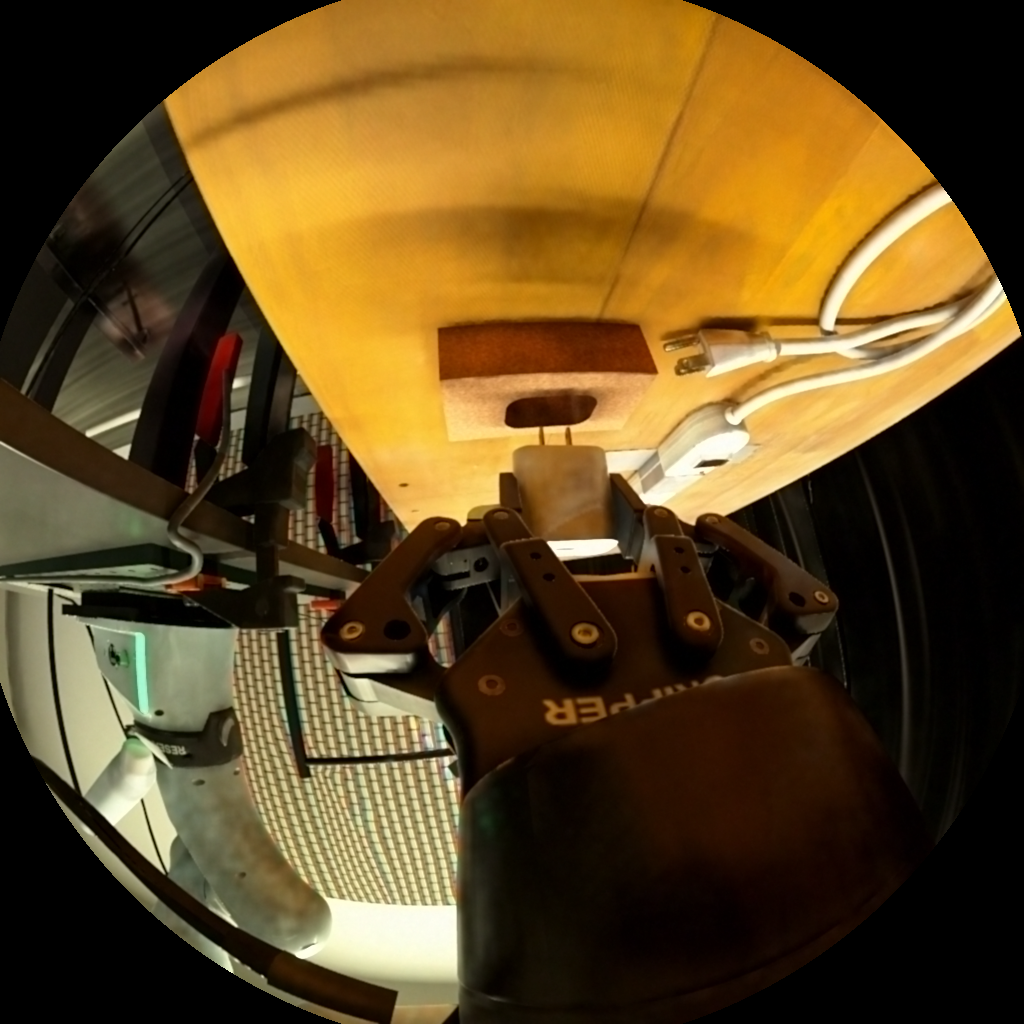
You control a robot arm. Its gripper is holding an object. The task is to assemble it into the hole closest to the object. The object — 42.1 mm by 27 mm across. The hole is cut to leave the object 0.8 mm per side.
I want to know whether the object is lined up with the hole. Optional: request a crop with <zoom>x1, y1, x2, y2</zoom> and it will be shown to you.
<zoom>420, 340, 690, 610</zoom>
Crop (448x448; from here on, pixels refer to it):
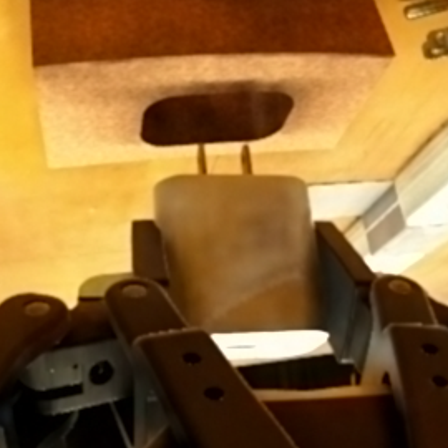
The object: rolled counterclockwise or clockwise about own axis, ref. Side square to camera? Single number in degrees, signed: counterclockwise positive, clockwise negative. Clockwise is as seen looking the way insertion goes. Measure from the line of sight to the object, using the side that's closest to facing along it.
-13
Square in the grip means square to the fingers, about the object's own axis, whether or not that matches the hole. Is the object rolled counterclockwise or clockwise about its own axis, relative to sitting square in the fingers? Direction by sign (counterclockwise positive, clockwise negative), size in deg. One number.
-2
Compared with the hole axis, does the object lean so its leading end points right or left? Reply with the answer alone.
right
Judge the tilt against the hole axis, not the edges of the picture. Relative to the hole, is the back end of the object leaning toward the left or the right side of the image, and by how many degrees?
Toward the left side, 4 degrees
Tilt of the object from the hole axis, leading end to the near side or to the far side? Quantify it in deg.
4° to the far side
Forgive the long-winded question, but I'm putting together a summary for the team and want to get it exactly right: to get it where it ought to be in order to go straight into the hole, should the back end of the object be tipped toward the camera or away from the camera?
Away
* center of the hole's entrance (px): (216, 120)
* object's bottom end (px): (222, 146)
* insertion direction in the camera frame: [-0.13, -0.96, 0.27]
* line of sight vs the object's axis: 59°
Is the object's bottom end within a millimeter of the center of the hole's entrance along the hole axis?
no
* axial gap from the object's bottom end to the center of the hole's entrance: 7.9 mm
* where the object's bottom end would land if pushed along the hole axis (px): (217, 122)
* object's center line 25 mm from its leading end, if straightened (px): (238, 228)
